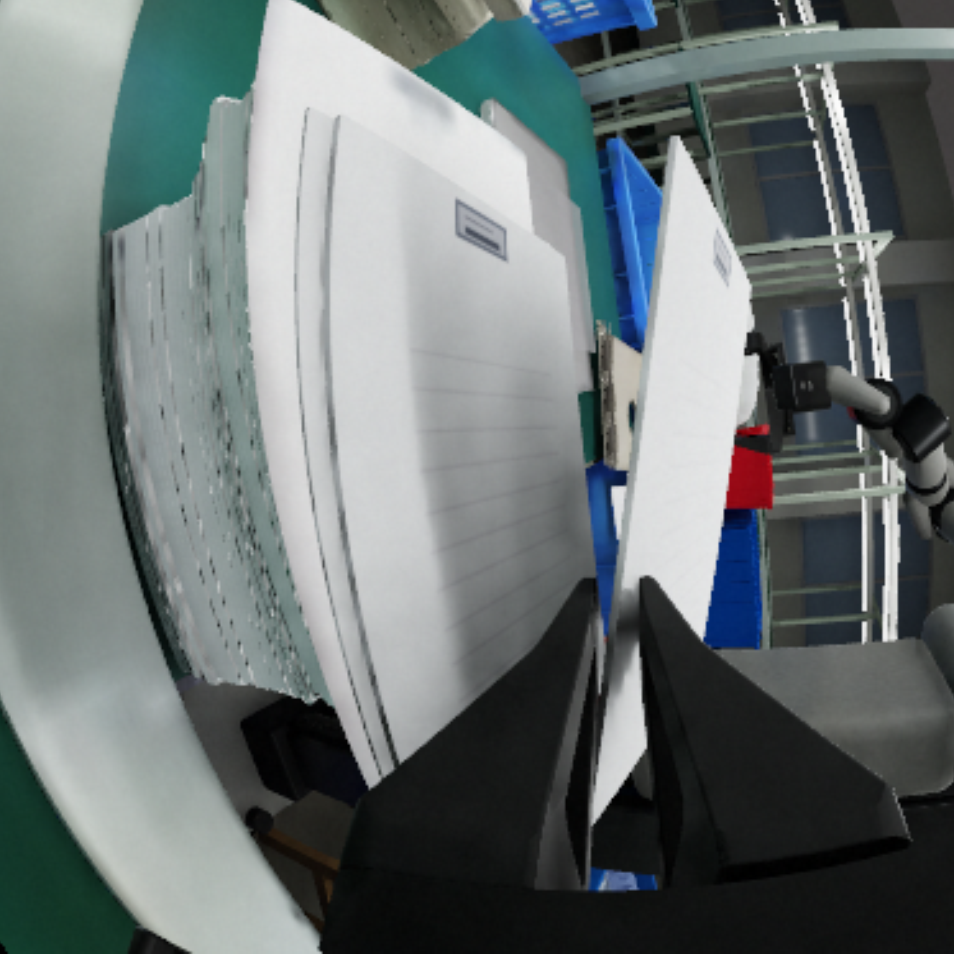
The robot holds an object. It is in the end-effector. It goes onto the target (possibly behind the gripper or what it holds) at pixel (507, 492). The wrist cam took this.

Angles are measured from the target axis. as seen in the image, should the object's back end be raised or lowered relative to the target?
it should be raised.
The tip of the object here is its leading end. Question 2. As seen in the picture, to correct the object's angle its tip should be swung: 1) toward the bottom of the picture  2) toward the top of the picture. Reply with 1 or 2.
1
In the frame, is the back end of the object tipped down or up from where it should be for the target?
down
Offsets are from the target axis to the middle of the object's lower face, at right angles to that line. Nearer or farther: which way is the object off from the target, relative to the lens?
Farther
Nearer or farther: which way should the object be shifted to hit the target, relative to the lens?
Nearer
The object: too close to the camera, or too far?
Too far
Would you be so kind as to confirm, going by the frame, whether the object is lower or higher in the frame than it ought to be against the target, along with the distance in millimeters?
Lower, 3.0 mm
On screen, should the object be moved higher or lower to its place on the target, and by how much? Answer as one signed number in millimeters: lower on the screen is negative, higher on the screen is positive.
+3.0 mm
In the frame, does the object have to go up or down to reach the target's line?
It has to go up in the frame.
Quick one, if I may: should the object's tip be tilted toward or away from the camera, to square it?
Toward
